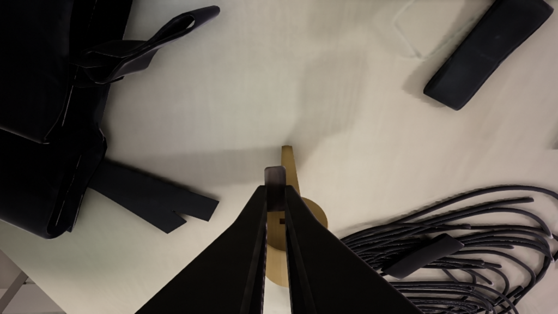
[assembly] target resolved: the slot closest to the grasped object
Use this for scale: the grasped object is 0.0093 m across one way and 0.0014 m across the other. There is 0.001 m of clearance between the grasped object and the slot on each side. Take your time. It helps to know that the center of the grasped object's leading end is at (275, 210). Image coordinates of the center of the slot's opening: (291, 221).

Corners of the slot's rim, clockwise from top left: (279, 218), (303, 217), (304, 223), (279, 224)
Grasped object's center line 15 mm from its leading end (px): (274, 178)
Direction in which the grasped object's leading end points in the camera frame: [0.03, 0.93, 0.36]
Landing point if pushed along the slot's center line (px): (276, 230)
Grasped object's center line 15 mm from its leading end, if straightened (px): (274, 184)

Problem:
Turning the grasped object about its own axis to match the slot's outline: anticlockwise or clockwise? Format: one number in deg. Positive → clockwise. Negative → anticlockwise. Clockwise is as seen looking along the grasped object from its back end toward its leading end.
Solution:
2

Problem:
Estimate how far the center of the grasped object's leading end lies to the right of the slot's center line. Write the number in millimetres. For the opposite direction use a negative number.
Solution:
-7.0

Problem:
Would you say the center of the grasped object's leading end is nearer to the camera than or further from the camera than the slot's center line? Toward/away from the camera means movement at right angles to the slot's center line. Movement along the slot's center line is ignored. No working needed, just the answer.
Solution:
Nearer

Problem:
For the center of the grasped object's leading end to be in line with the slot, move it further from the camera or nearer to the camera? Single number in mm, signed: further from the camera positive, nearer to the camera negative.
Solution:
5.2

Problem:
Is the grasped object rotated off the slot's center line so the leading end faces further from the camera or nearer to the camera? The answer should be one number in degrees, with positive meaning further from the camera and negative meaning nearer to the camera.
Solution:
-16

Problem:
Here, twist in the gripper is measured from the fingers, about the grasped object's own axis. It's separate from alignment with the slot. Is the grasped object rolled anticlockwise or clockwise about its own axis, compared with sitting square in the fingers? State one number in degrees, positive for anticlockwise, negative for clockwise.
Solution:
2
